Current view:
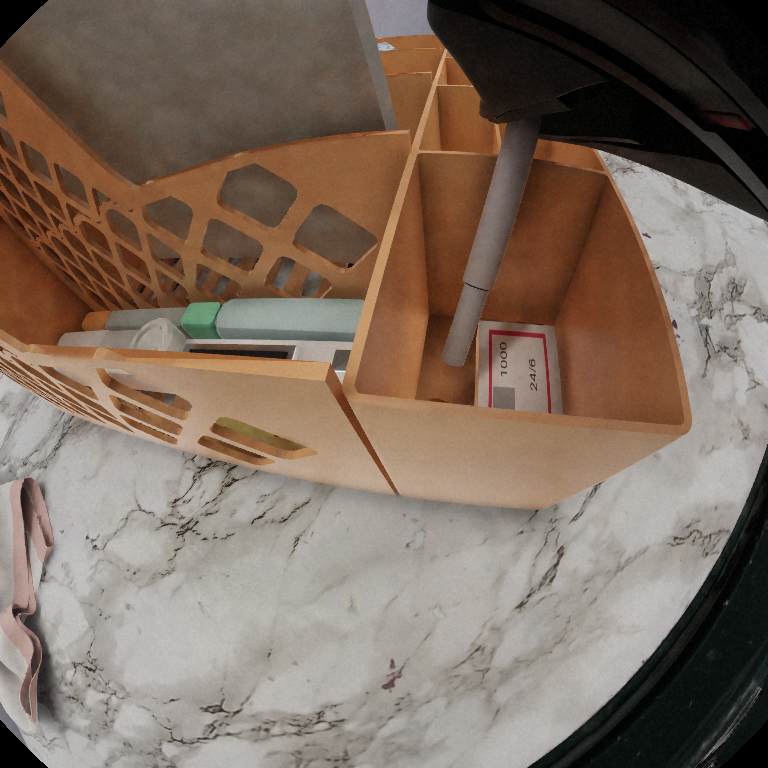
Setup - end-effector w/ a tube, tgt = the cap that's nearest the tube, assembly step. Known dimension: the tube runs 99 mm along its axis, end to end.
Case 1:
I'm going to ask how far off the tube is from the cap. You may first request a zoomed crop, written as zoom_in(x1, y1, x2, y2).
zoom_in(340, 260, 560, 480)
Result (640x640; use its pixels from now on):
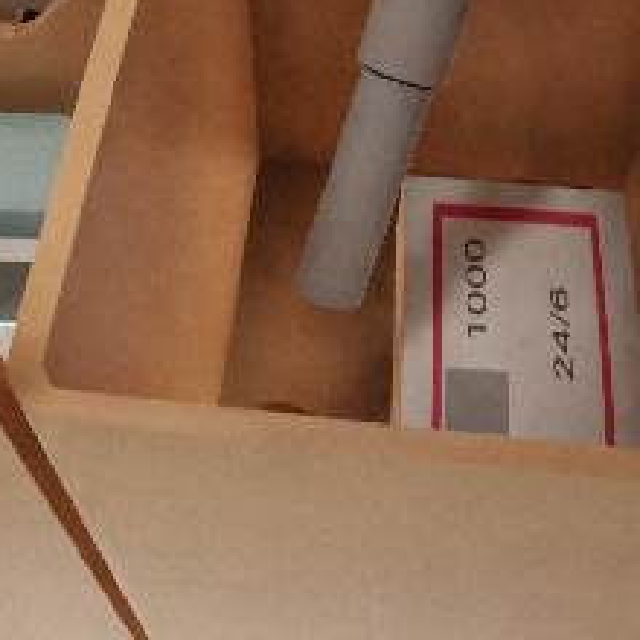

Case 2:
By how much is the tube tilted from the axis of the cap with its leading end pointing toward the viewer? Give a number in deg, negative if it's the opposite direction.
-9

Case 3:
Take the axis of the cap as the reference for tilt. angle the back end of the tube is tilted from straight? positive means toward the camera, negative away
+9°

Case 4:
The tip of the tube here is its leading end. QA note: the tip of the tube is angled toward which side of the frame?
Left

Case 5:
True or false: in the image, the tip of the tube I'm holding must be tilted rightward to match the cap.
True

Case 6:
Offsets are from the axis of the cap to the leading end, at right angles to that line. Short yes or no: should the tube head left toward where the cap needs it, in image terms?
No

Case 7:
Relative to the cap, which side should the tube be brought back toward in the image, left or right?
Right

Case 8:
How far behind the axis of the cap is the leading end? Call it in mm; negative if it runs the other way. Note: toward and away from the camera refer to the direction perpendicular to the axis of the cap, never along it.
3.1

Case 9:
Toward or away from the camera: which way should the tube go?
Toward the camera

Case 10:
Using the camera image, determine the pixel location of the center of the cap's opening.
[297, 420]

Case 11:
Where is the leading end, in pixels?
[326, 293]

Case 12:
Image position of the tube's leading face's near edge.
[322, 306]

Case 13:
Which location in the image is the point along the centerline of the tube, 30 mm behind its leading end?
[412, 34]

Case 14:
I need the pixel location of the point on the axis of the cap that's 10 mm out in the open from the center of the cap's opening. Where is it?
[323, 338]

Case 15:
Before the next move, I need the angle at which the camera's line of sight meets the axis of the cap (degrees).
69 degrees

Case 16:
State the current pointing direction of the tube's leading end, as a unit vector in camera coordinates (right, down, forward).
[-0.22, 0.84, 0.49]

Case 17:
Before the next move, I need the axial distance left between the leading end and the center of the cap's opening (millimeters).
14.2 mm

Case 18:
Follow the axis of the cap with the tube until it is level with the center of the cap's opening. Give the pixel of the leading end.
[291, 408]

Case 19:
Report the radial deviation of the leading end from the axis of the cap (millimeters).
3.3 mm
